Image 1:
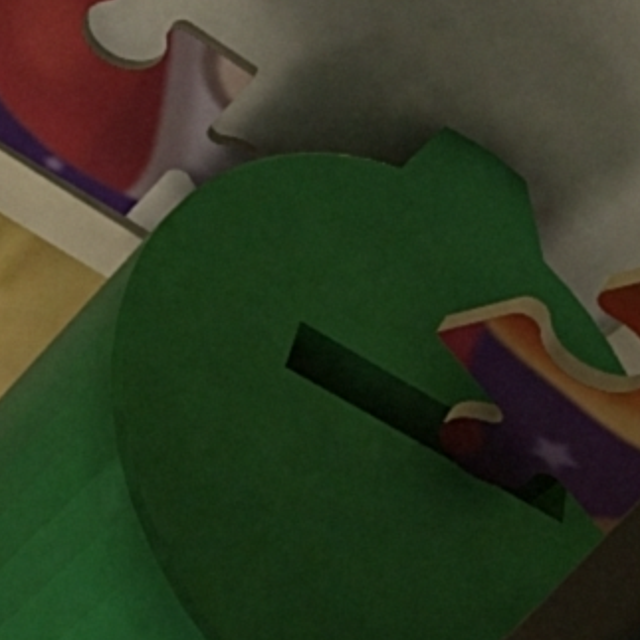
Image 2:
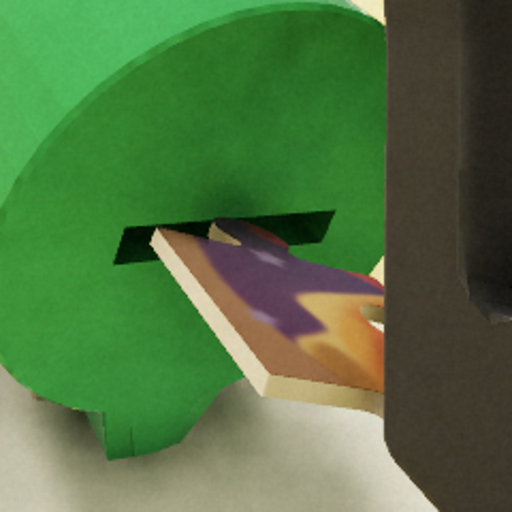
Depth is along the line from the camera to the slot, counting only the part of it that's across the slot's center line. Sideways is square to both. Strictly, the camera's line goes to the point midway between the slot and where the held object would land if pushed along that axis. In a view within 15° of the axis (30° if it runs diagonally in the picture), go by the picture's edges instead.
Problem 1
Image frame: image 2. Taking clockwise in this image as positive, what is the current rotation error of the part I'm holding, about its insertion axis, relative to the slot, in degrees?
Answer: +11°
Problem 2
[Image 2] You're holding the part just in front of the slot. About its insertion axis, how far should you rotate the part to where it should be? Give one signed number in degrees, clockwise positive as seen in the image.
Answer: -11°
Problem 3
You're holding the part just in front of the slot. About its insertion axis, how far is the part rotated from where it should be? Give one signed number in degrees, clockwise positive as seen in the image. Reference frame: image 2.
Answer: +11°
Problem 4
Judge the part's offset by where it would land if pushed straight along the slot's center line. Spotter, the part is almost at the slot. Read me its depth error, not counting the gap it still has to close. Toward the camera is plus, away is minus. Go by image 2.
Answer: +3 mm
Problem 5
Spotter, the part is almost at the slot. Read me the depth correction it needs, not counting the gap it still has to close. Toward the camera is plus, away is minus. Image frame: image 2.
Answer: -3 mm
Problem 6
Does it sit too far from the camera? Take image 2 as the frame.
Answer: No.
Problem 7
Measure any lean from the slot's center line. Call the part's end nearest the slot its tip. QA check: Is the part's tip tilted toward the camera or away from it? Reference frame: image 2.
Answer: The tip is tilted 20° away from the camera.
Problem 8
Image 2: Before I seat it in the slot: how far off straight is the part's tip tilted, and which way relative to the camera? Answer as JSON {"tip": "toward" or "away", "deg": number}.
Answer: {"tip": "away", "deg": 20}
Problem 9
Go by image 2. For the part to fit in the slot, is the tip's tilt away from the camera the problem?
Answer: Yes
